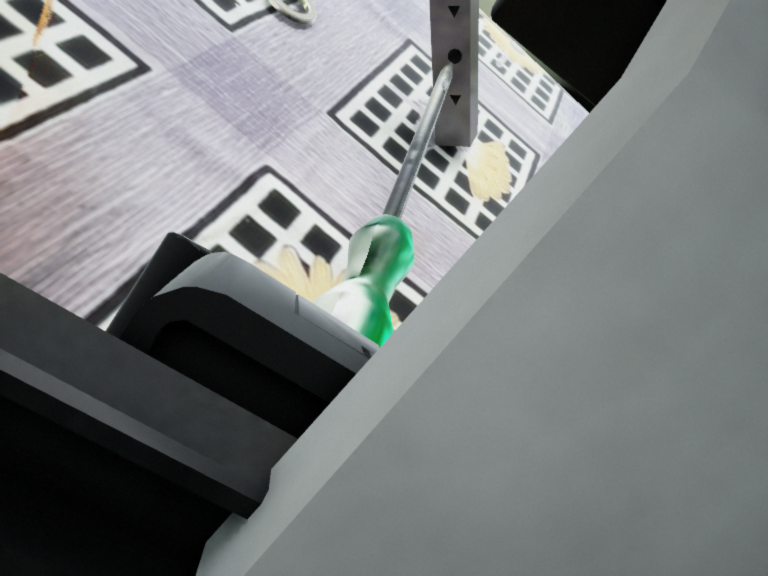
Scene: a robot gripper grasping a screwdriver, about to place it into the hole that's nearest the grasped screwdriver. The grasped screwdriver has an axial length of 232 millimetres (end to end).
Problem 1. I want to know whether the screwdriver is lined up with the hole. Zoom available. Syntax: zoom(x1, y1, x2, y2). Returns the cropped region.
zoom(400, 0, 500, 100)
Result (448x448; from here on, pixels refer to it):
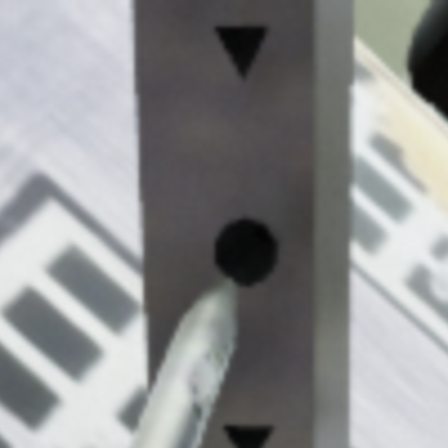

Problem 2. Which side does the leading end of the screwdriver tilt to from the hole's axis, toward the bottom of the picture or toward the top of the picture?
up

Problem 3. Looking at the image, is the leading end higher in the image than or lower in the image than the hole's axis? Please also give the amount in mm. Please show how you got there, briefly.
Leading end at x=225, y=287, hole at x=245, y=252
Gap along the axis ≈ 4.3 mm
Pushed straight in, it lands at x=234, y=276
Its miss has a component of 24.7 px toward the bottom of the picture
Scale that way ≈ 9.22 px/mm
Offset = 24.7 / 9.22 = 2.7 mm
Answer: 2.7 mm lower

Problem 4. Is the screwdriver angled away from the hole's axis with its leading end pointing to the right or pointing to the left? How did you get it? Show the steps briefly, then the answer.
Leading end at x=225, y=287
30 mm back along its center line: x=180, y=390
If it were straight, that would be at x=151, y=373
The difference has a component of 29.7 px to the right
At about 9.42 px/mm, that's 29.7 / 9.42 = 3.2 mm
Its tail end leans asin(3.2 / 30) = 6° that way, so its leading end points to the left
Answer: left

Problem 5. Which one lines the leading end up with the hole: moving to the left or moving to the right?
right

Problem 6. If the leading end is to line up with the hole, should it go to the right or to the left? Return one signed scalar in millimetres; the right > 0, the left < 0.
1.1
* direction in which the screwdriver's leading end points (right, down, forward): [0.24, -0.65, 0.72]
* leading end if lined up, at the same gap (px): x=236, y=263
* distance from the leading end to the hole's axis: 2.9 mm
